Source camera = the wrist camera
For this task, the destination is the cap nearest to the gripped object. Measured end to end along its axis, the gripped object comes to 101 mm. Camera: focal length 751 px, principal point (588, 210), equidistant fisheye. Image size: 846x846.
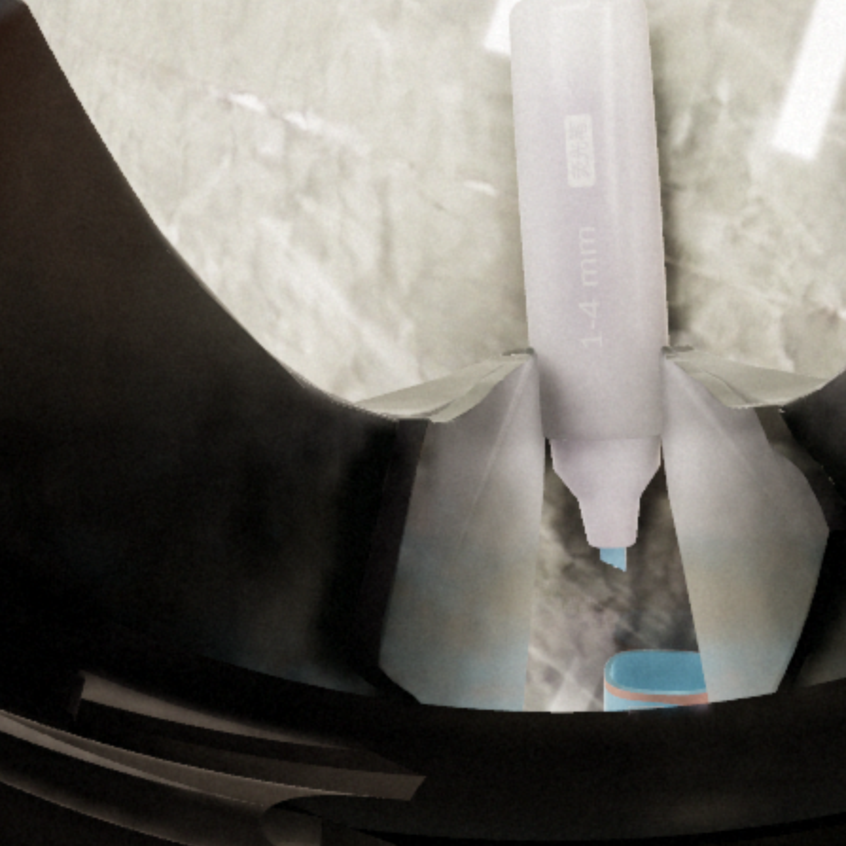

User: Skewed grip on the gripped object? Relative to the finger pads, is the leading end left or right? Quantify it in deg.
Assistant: 0 deg

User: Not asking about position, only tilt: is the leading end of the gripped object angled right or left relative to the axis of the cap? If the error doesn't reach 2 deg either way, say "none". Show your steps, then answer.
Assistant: Leading end at (618, 568)
50 mm back along its center line: (601, 300)
If it were straight, that would be at (620, 299)
The difference has a component of 18.5 px left
At about 6.02 px/mm, that's 18.5 / 6.02 = 3.1 mm
Its tail end leans asin(3.1 / 50) = 4° that way, so its leading end points right
=> right

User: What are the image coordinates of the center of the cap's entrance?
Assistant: (664, 671)

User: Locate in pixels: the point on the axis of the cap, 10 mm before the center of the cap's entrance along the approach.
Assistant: (666, 630)

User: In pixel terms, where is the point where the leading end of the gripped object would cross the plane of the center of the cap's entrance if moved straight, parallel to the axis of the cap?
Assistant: (617, 672)

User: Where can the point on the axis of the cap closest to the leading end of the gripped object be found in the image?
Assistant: (668, 567)
